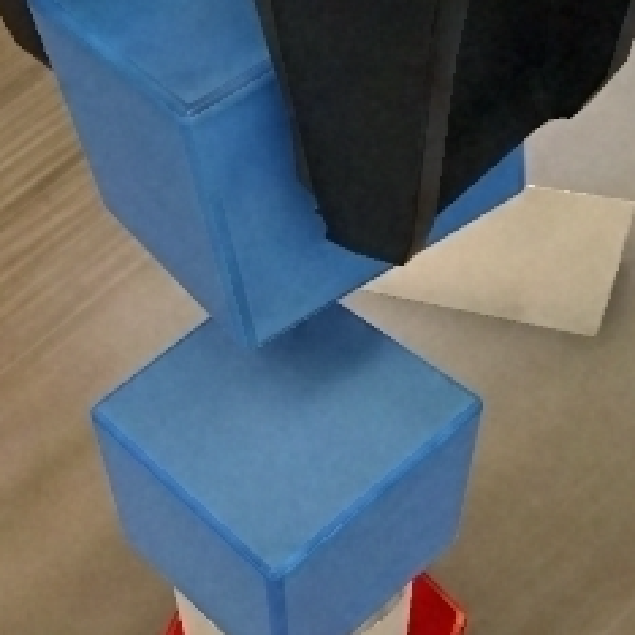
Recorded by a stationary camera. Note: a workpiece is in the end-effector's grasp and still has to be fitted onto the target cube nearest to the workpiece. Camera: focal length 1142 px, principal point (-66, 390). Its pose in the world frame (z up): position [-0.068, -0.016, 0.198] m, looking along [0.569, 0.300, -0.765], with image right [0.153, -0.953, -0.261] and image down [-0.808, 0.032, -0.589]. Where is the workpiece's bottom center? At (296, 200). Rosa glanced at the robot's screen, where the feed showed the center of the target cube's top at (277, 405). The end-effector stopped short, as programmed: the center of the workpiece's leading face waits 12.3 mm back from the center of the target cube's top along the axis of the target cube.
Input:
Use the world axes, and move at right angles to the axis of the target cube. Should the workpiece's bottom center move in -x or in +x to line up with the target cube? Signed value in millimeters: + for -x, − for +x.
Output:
16.8

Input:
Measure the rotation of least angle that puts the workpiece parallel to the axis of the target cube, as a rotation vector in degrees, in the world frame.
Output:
[7, -2, 0]

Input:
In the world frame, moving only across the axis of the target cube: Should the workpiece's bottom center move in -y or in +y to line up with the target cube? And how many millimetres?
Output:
2.6 mm +y
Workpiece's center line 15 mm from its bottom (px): (272, 82)

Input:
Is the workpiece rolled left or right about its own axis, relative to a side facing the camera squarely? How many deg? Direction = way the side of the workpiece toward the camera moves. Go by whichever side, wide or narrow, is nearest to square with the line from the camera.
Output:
27° right

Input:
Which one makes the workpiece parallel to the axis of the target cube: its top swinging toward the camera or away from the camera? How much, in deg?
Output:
3° toward

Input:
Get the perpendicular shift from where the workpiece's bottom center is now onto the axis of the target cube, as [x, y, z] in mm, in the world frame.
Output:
[-16.8, 2.6, 0.0]

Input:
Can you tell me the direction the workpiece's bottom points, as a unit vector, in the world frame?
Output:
[-0.04, -0.12, -0.99]

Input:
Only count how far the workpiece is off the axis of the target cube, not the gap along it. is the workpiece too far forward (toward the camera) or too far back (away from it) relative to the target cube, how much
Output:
too far back, 16.8 mm

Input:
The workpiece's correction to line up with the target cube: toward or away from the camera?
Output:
Toward
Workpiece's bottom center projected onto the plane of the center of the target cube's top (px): (298, 280)
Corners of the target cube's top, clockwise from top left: (81, 409), (279, 258), (494, 400), (273, 583)
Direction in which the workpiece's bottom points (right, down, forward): [0.37, 0.61, 0.70]

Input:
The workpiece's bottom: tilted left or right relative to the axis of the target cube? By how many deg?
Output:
7° right

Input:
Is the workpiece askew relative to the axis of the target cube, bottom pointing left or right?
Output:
Right

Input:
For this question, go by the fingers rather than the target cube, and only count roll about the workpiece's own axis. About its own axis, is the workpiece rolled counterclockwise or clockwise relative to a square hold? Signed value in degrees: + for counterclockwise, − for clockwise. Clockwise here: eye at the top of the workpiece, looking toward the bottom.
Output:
-11

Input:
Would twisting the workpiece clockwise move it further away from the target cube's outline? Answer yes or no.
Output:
Yes

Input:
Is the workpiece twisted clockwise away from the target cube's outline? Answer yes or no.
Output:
Yes
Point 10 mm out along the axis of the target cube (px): (273, 344)
